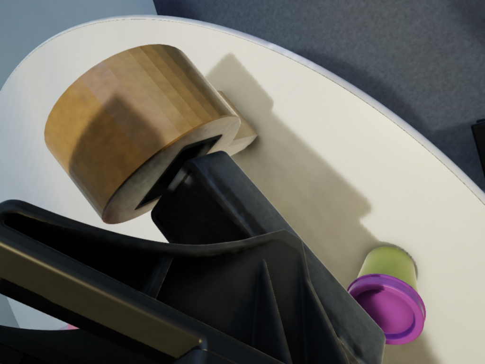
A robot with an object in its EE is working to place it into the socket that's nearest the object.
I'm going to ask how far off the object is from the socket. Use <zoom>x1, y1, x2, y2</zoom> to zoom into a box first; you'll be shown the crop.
<zoom>120, 80, 290, 250</zoom>
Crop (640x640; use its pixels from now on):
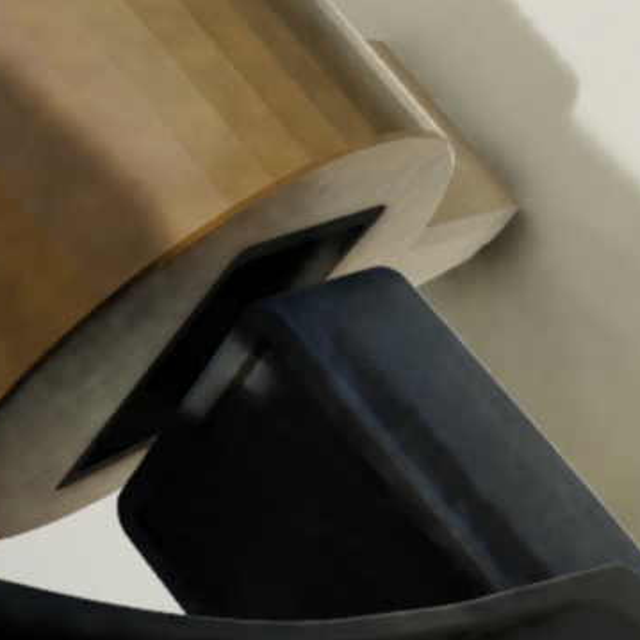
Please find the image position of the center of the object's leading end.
(243, 379)
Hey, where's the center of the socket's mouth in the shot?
(220, 349)
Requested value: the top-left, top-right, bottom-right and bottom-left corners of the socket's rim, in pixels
(237, 264), (370, 220), (207, 410), (73, 475)
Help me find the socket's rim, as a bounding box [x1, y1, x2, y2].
[73, 220, 370, 475]
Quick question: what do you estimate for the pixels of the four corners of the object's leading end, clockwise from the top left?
(248, 291), (381, 256), (239, 446), (106, 502)
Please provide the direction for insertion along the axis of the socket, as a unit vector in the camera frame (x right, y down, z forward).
[-0.64, -0.77, 0.09]
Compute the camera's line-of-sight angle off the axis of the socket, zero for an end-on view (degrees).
76
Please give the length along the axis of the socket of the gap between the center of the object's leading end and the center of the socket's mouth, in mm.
8
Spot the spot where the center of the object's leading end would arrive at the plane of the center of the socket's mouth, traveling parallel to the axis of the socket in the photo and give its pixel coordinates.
(210, 338)
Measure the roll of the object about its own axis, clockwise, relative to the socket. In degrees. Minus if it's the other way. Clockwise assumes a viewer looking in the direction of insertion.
0
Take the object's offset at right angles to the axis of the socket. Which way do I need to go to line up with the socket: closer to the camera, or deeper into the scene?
Deeper into the scene.
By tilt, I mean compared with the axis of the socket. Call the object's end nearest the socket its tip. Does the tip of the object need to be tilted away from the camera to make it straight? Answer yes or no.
no
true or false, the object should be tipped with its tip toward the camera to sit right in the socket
true
